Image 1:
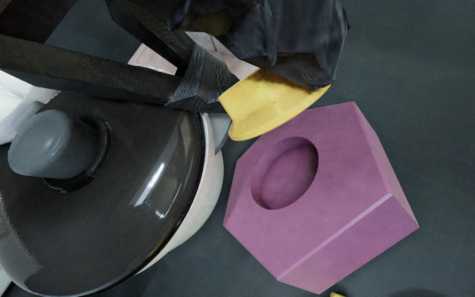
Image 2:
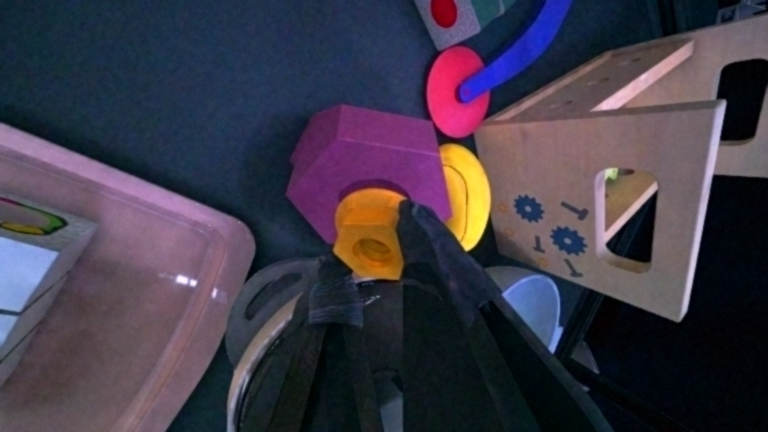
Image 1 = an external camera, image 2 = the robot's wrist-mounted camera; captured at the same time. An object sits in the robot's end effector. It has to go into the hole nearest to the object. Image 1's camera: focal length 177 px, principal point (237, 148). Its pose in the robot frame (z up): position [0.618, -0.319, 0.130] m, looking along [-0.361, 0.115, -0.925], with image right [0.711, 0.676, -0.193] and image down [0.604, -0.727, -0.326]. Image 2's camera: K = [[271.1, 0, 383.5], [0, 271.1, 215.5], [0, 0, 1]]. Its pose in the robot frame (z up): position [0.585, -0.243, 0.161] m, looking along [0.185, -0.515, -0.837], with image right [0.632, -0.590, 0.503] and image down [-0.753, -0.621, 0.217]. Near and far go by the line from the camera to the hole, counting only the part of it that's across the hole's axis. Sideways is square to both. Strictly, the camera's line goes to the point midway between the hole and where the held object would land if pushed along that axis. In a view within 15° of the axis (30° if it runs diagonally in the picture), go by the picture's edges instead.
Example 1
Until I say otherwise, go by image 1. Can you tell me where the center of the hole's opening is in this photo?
(279, 170)
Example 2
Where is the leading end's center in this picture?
(276, 108)
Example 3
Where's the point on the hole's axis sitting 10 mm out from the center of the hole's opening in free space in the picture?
(265, 158)
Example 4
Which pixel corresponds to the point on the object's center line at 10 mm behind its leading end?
(259, 80)
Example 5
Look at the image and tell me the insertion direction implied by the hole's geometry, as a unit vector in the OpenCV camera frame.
[0.73, 0.53, 0.43]
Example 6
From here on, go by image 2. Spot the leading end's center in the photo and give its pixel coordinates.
(381, 228)
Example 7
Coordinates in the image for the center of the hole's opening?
(373, 207)
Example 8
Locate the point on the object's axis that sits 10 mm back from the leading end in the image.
(374, 247)
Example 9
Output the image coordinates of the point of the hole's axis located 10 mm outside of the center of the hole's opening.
(373, 223)
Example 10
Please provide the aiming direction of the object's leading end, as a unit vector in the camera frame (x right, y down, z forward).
[0.24, -0.62, 0.75]
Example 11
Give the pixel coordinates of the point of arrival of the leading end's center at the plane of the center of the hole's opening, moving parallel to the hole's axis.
(381, 176)
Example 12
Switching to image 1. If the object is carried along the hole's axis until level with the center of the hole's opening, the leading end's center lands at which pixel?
(321, 153)
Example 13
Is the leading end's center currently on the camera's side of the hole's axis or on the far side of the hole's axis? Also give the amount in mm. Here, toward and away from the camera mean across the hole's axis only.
camera's side, 10.8 mm
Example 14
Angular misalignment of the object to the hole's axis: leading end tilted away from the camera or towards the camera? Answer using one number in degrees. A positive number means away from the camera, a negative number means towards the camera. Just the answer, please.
-10
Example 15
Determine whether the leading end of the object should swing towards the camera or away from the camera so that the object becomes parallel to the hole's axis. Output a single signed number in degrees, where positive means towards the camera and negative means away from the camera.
-10
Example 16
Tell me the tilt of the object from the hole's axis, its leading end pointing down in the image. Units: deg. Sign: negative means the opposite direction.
15
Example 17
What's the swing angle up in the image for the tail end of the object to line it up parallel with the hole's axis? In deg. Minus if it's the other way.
-15
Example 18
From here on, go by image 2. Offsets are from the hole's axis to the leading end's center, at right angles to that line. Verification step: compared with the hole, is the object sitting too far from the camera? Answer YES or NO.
NO
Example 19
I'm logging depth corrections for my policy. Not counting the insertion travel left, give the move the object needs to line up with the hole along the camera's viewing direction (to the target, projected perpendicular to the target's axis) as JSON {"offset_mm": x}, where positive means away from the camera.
{"offset_mm": 19.3}
